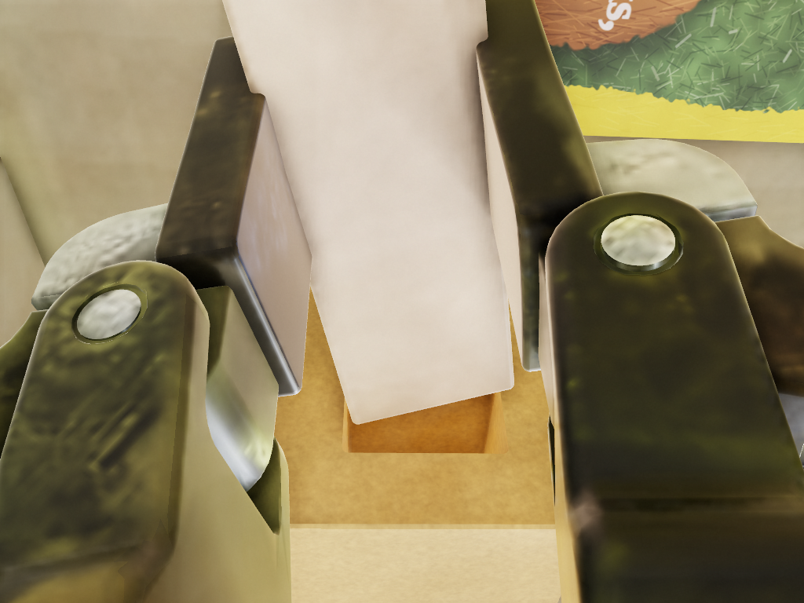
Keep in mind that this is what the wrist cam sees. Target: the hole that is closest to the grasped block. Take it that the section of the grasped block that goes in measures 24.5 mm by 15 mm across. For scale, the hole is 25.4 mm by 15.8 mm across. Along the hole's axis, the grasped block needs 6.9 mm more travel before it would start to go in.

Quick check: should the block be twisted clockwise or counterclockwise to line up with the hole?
clockwise
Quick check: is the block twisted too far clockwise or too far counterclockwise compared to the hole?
counterclockwise
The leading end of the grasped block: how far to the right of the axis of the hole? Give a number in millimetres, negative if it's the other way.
-0.2
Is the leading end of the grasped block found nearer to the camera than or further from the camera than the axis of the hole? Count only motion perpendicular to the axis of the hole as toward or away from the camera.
further
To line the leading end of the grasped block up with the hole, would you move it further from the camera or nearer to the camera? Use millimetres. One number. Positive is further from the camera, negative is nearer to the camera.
-1.8
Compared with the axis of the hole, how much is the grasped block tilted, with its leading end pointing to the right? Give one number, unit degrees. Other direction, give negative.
+11
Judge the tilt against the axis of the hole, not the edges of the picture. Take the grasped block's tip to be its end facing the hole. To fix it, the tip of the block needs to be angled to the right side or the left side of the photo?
It needs to be angled to the left side.
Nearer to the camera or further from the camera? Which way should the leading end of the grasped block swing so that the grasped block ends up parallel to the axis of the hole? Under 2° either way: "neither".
neither
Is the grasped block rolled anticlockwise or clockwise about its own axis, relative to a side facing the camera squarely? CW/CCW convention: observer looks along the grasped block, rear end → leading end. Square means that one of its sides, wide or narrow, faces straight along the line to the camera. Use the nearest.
anticlockwise
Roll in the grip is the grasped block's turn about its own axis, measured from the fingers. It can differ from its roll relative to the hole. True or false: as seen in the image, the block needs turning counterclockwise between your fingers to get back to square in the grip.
False
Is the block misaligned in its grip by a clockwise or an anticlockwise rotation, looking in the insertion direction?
Anticlockwise
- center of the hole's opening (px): (423, 411)
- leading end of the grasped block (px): (425, 374)
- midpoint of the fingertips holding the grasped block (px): (384, 88)
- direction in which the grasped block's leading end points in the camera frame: [0.15, 0.74, 0.65]
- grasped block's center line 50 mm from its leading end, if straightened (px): (450, 67)
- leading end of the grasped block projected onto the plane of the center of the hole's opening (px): (423, 402)
